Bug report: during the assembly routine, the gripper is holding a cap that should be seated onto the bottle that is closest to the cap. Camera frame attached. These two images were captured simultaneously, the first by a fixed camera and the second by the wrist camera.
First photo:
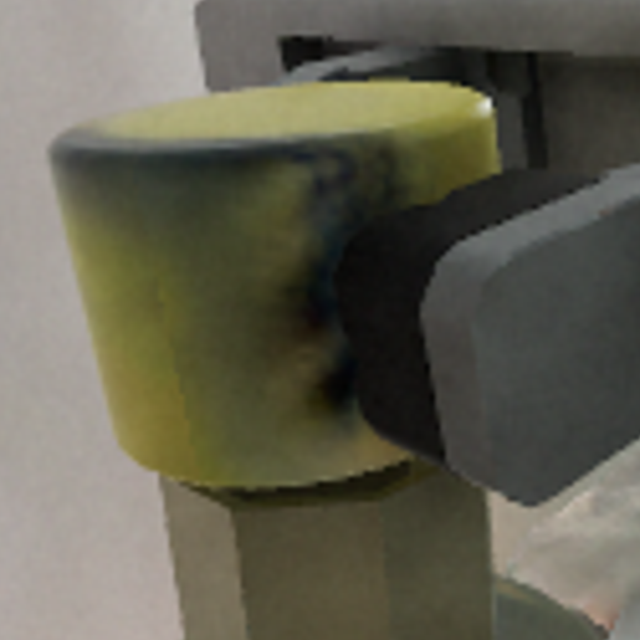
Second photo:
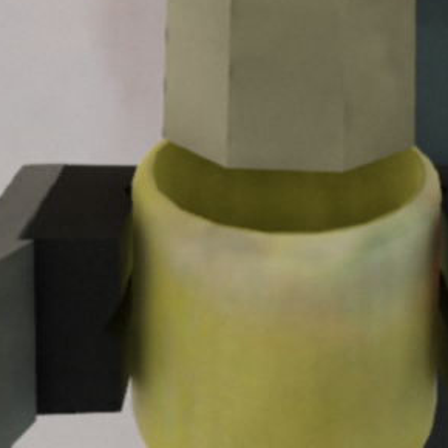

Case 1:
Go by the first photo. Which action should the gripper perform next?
Tilt the cap's rear end 3.3° to the right and 2.4° further from the camera, pivoting on its leading end. Then slide it straight on.
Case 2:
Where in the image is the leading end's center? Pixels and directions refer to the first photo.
(329, 392)
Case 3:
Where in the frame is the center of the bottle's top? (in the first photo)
(333, 433)
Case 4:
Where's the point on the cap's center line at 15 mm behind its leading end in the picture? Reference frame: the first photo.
(301, 229)
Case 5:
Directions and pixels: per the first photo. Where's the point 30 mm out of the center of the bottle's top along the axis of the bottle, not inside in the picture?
(298, 91)
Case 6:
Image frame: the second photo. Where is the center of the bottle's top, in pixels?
(289, 125)
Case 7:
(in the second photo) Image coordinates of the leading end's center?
(286, 160)
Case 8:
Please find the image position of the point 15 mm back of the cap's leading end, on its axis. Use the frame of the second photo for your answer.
(285, 294)
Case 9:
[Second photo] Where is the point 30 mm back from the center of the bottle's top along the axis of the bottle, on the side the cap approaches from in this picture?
(285, 406)
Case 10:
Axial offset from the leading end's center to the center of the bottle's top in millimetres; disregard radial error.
3.8 mm
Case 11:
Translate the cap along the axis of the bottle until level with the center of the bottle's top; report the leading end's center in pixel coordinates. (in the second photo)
(287, 126)
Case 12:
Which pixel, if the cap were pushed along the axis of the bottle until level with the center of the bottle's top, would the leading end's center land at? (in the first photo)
(333, 432)
